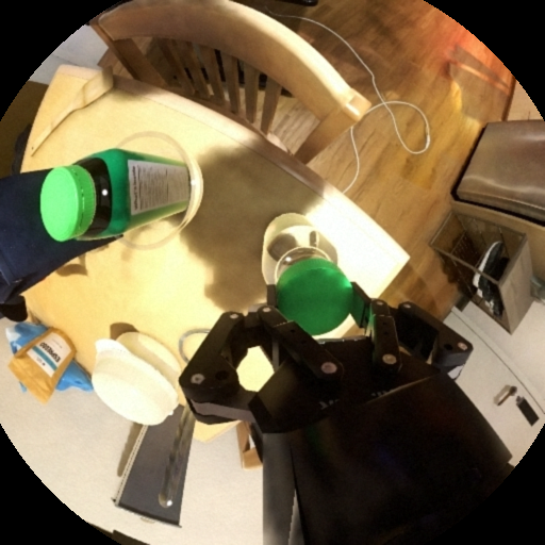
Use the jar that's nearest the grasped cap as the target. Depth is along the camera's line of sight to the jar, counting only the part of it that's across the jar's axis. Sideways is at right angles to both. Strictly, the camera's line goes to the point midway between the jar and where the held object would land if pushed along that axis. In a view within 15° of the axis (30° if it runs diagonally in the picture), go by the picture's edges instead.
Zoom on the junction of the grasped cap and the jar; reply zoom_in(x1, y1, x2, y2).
zoom_in(230, 200, 370, 340)
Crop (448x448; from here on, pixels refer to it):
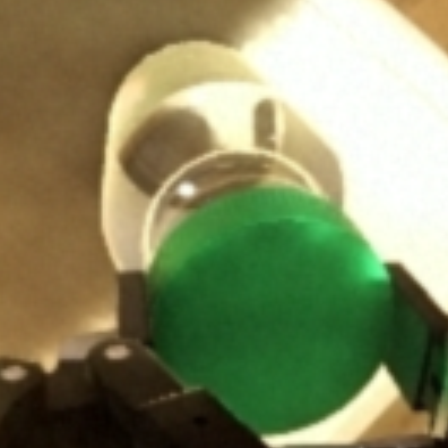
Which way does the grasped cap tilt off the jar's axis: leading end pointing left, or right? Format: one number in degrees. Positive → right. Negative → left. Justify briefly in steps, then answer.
Leading end at (262, 301)
10 mm back along its center line: (270, 322)
If it were straight, that would be at (269, 322)
The difference has a component of 0.7 px right
At about 4.26 px/mm, that's 0.7 / 4.26 = 0.2 mm
Its rear end leans asin(0.2 / 10) = 1° that way, so its leading end points left
Final answer: -1
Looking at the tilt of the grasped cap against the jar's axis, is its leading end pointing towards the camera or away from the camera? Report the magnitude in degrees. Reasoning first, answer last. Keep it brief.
If it were straight, the grasped cap would be seen about 31° from end-on
It's seen about 31° from end-on
Its rear end leans 31 - 31 = 0°
Final answer: 0 deg
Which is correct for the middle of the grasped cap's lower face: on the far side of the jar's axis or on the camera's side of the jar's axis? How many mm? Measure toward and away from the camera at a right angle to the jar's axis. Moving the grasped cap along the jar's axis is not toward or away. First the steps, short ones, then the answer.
Leading end at (262, 301), jar at (240, 246)
Gap along the axis ≈ 27.0 mm
Pushed straight on, it lands at (245, 255)
Its miss has a component of 10.4 px away from the camera
Scale that way ≈ 3.21 px/mm
Offset = 10.4 / 3.21 = 3.2 mm
Final answer: 3.2 mm to the far side
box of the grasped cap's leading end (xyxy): [142, 187, 376, 399]
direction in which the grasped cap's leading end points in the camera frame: [-0.03, -0.39, 0.92]
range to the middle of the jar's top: 19.2 cm
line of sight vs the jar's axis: 26 deg
